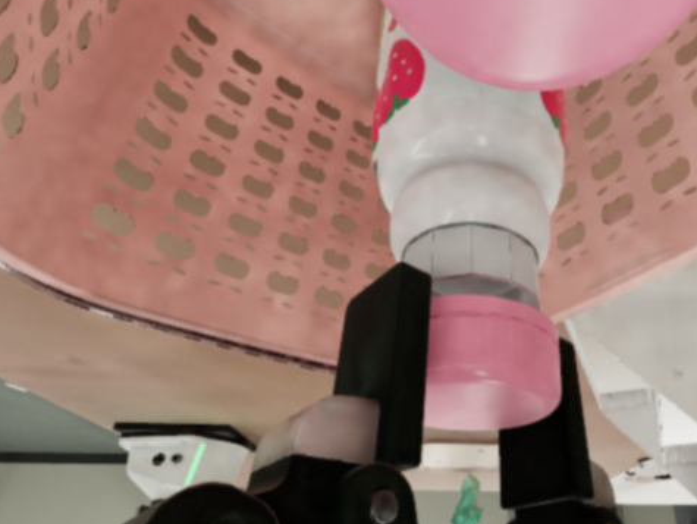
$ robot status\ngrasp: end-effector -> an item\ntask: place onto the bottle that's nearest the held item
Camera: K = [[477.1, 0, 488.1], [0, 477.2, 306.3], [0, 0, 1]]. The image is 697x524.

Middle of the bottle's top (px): [470, 312]
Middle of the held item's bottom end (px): [469, 338]
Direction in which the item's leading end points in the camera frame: [0.01, -0.88, 0.48]
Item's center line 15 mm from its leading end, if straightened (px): [468, 402]
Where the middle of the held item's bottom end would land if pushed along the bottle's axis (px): [470, 305]
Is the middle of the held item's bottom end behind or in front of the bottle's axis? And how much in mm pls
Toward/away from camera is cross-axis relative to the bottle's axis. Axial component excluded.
In front, 3.5 mm
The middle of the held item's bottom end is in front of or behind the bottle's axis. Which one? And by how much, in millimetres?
In front, 3.5 mm
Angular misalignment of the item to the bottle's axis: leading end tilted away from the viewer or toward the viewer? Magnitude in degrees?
Toward, 0.9 degrees
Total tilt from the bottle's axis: 1.4 degrees
